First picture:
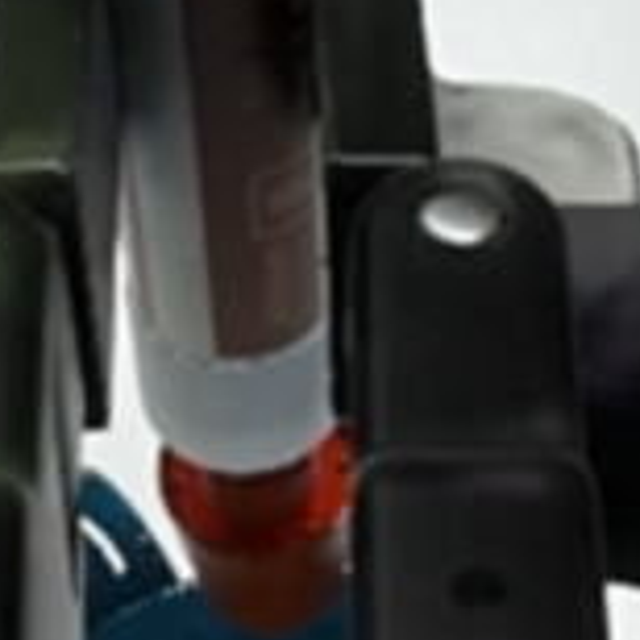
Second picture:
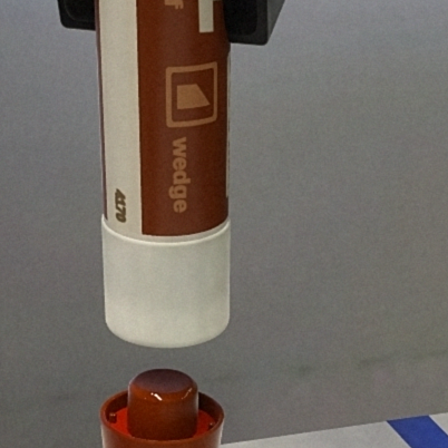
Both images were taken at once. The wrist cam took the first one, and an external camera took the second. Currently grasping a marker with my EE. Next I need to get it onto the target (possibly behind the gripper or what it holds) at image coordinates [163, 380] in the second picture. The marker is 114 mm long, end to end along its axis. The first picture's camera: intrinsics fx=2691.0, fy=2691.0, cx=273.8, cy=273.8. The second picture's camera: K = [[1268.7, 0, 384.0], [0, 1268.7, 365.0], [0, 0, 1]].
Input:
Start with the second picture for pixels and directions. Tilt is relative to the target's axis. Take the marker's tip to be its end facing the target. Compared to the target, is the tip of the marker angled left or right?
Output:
Right.
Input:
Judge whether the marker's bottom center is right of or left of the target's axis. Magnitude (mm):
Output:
Right, 0.4 mm
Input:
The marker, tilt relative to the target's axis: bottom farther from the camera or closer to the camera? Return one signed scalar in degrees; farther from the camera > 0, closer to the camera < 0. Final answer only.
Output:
3
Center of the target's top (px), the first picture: [255, 437]
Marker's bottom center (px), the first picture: [243, 383]
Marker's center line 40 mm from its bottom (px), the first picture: [219, 92]
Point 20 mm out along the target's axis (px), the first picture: [240, 326]
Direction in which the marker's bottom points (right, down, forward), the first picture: [0.04, 0.57, 0.82]
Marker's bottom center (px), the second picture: [167, 319]
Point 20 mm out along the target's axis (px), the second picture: [166, 258]
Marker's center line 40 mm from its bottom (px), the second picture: [164, 54]
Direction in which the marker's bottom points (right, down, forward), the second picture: [-0.07, 0.87, 0.49]
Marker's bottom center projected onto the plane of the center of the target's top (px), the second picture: [166, 380]
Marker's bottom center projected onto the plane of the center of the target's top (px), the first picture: [250, 438]
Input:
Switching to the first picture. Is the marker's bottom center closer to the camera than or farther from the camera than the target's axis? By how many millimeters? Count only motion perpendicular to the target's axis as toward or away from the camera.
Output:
0.0 mm
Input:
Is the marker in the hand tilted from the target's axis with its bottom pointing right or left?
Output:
Left
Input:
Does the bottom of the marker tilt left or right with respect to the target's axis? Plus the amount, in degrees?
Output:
Left, 2°
